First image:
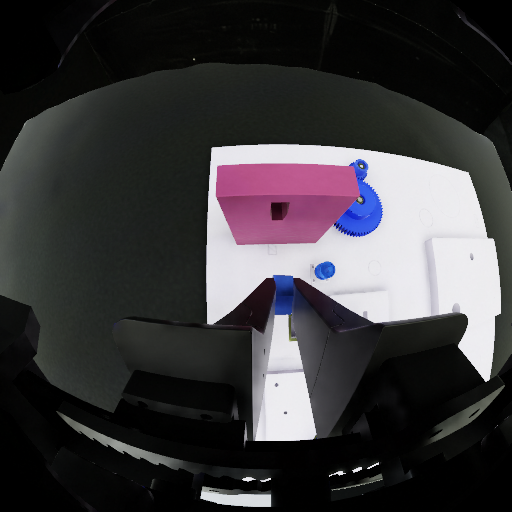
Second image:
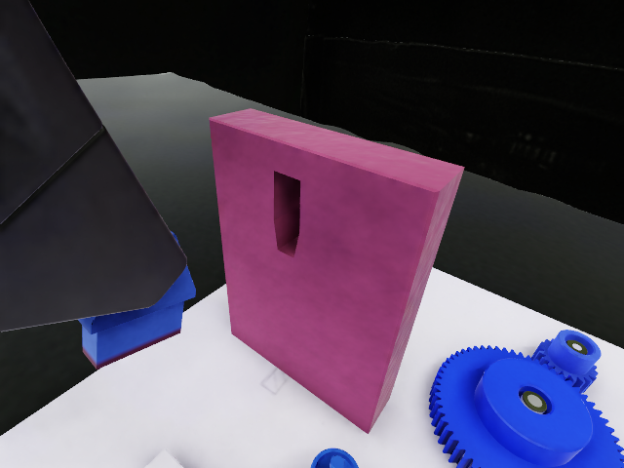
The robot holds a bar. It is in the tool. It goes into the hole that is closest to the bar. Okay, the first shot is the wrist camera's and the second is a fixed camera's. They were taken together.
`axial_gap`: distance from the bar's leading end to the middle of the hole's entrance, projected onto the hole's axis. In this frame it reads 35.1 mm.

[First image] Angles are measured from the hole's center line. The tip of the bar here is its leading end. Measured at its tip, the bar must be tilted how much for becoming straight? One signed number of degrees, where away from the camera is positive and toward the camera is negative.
-16°
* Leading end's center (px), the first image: x=281, y=274
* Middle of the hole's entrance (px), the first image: x=278, y=212
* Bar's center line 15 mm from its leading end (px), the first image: x=282, y=301
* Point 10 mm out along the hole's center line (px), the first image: x=279, y=228
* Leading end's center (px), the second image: x=185, y=276
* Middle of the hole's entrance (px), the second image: x=286, y=217
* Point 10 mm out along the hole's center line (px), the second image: x=263, y=231
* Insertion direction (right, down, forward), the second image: [0.60, -0.41, 0.69]
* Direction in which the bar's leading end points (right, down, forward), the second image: [0.59, -0.16, 0.79]
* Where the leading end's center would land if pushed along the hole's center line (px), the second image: x=285, y=217
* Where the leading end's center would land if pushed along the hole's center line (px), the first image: x=278, y=212
